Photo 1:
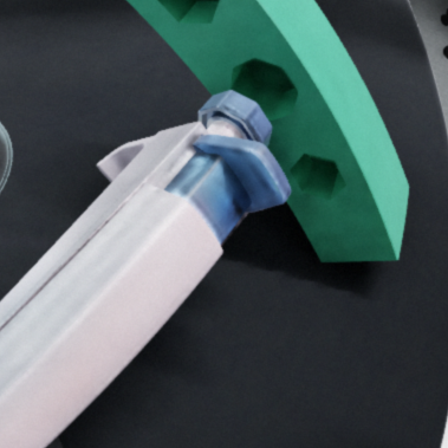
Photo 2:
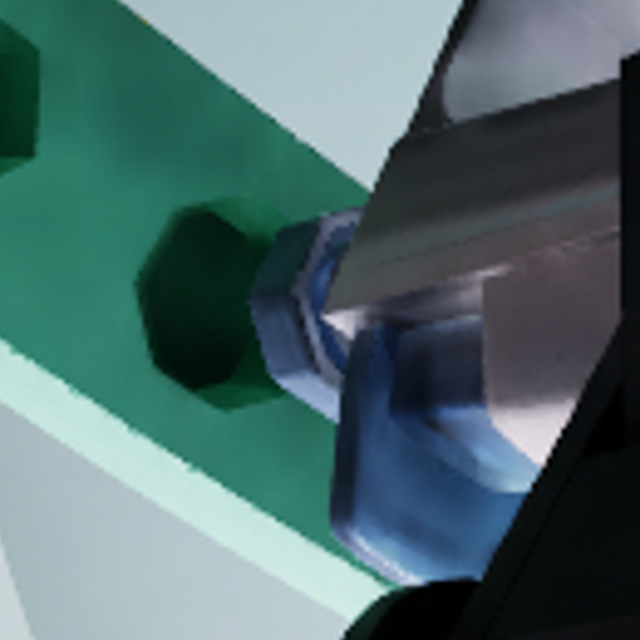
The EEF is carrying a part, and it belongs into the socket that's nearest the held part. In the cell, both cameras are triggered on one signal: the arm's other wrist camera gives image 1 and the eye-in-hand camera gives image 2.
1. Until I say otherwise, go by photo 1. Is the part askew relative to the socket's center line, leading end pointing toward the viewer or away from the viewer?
Toward

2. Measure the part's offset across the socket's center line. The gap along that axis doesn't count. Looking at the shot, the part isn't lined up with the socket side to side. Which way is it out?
Left

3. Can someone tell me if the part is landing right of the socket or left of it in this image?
It's landing left of it.

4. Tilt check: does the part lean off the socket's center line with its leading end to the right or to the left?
Right

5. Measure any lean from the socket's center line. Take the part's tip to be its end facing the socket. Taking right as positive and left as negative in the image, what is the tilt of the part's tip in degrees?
9°
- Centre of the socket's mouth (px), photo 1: (263, 90)
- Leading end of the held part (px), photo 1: (241, 119)
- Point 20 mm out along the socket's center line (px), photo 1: (242, 135)
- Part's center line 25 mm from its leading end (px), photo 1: (187, 186)
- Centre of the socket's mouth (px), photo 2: (236, 302)
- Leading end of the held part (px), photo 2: (334, 316)
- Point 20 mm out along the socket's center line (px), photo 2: (338, 312)
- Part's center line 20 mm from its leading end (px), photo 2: (481, 289)
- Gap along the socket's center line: 15.6 mm
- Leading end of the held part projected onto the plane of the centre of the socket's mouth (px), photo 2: (255, 309)
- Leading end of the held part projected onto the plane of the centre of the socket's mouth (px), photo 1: (258, 85)
